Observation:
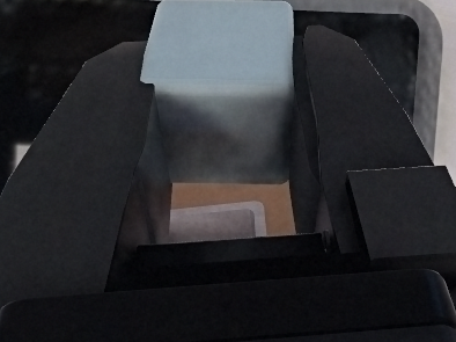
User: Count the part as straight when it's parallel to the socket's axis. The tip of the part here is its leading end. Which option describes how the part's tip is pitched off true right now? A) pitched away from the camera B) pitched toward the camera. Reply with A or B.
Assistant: A
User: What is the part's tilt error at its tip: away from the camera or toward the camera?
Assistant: The tip is off by 12° away from the camera.
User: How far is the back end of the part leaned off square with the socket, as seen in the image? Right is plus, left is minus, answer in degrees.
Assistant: 2°
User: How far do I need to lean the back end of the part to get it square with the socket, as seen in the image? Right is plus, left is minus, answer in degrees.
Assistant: -2°
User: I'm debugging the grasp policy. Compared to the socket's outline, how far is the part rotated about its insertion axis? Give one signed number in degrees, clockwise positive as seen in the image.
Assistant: 5°
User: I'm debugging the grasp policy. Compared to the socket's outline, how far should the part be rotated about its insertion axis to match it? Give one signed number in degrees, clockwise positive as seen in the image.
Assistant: -5°
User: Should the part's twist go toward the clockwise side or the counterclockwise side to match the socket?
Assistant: counterclockwise
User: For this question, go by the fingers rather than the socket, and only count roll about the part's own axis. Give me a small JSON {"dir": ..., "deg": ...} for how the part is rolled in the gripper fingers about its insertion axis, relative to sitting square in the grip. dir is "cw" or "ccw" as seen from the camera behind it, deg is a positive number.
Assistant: {"dir": "cw", "deg": 6}
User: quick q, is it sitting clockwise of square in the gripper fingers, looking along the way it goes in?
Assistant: yes
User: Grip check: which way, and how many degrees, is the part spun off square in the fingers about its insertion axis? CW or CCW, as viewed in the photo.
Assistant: CW 6°
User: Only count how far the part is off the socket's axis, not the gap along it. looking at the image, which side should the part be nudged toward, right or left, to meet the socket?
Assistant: left
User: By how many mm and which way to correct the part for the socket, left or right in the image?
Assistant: 11 mm left
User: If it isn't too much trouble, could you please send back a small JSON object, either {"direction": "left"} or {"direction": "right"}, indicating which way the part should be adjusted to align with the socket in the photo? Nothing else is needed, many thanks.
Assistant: {"direction": "left"}
